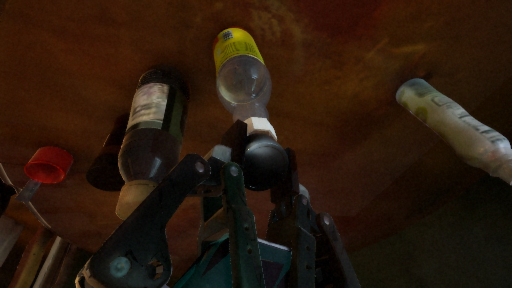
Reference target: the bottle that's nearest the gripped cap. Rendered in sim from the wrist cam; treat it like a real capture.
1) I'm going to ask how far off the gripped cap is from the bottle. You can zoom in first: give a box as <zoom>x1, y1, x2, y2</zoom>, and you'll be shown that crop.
<zoom>210, 100, 310, 200</zoom>
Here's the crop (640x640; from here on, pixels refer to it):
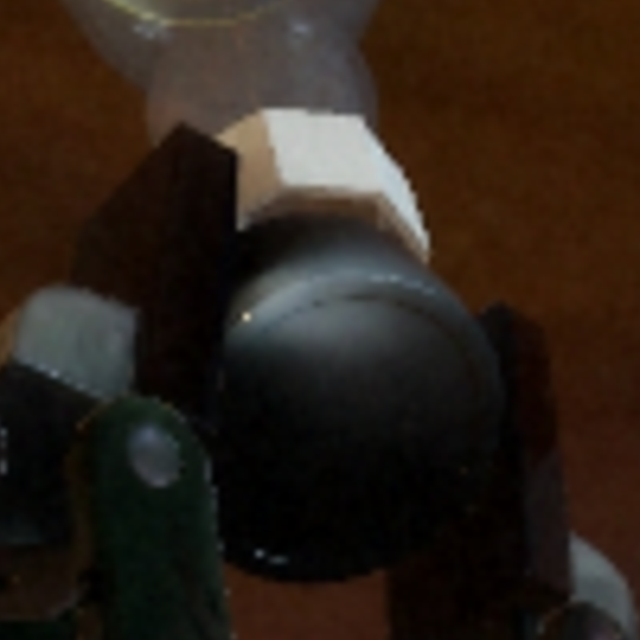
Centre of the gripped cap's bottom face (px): [295, 358]
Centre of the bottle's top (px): [302, 281]
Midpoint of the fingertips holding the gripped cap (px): [315, 267]
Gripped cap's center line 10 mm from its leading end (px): [321, 402]
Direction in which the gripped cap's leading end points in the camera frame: [-0.27, -0.41, 0.87]
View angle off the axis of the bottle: 44 degrees
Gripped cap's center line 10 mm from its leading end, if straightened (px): [311, 426]
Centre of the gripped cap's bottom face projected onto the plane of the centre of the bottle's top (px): [279, 293]
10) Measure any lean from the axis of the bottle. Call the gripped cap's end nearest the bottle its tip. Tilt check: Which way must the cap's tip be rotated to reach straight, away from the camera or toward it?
The tip must be rotated 16° toward the camera.
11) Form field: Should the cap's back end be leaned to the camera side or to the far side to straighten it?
The back end should be leaned 16° to the far side.
